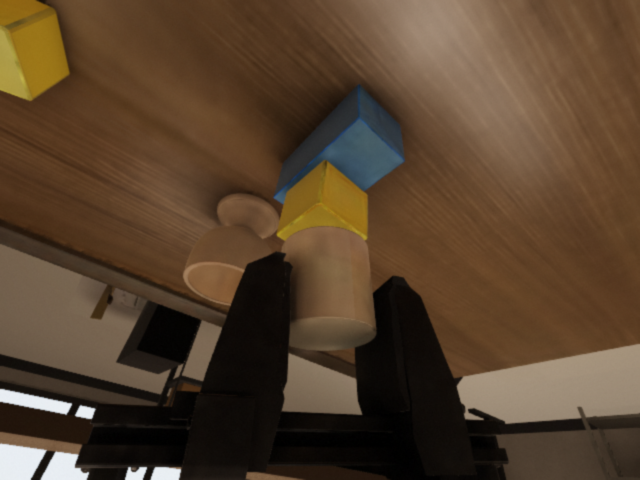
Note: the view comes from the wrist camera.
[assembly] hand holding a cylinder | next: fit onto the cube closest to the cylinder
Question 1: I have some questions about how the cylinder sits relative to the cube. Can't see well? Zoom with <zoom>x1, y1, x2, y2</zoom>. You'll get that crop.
<zoom>120, 60, 450, 390</zoom>
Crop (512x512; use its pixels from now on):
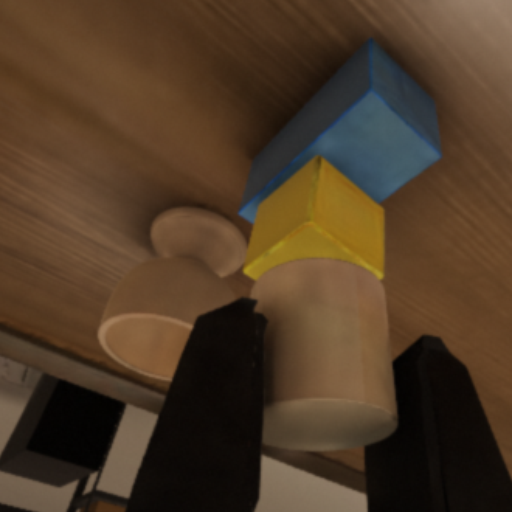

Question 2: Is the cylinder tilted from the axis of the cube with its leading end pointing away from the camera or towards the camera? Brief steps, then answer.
Leading end at (317, 297)
20 mm back along its center line: (318, 380)
If it were straight, that would be at (309, 376)
The difference has a component of 3.9 px away from the camera
At about 2.43 px/mm, that's 3.9 / 2.43 = 1.6 mm
Its tail end leans asin(1.6 / 20) = 5° that way, so its leading end points towards the camera
Answer: Towards

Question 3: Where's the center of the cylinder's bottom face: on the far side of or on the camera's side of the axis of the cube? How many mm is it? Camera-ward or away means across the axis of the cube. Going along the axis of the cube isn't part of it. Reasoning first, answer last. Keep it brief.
Leading end at (317, 297), cube at (312, 275)
Gap along the axis ≈ 21.0 mm
Pushed straight on, it lands at (324, 232)
Its miss has a component of 44.0 px towards the camera
Scale that way ≈ 2.55 px/mm
Offset = 44.0 / 2.55 = 17.3 mm
Answer: Camera's side, 17.3 mm

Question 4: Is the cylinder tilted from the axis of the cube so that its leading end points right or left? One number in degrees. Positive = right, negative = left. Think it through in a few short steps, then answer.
Leading end at (317, 297)
20 mm back along its center line: (318, 380)
If it were straight, that would be at (309, 376)
The difference has a component of 10.1 px right
At about 5.0 px/mm, that's 10.1 / 5.0 = 2.0 mm
Its tail end leans asin(2.0 / 20) = 6° that way, so its leading end points left
Answer: -6
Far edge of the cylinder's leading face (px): (313, 329)
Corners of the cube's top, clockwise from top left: (239, 272), (308, 220), (386, 278), (314, 318)
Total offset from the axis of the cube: 17.4 mm
